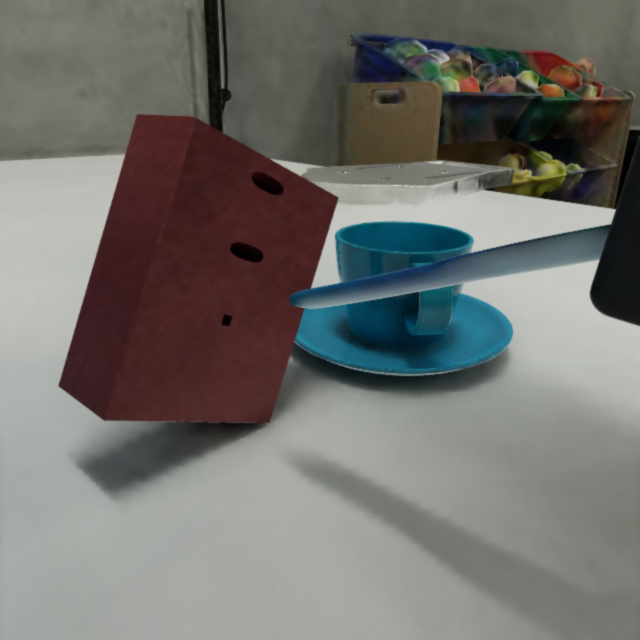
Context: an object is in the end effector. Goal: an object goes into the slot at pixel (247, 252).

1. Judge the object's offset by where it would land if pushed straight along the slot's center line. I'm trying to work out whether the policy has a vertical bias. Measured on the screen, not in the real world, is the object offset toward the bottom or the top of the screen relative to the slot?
Bottom
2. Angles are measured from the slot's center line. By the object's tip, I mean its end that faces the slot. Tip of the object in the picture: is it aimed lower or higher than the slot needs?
lower
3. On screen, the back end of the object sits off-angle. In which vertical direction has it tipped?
Up
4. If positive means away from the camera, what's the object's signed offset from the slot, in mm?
+2 mm
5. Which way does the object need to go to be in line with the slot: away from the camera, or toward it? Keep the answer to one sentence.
It needs to go toward the camera.
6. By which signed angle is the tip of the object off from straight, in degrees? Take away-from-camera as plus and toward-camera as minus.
+6°
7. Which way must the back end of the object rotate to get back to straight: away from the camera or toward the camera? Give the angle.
Away from the camera, 6°
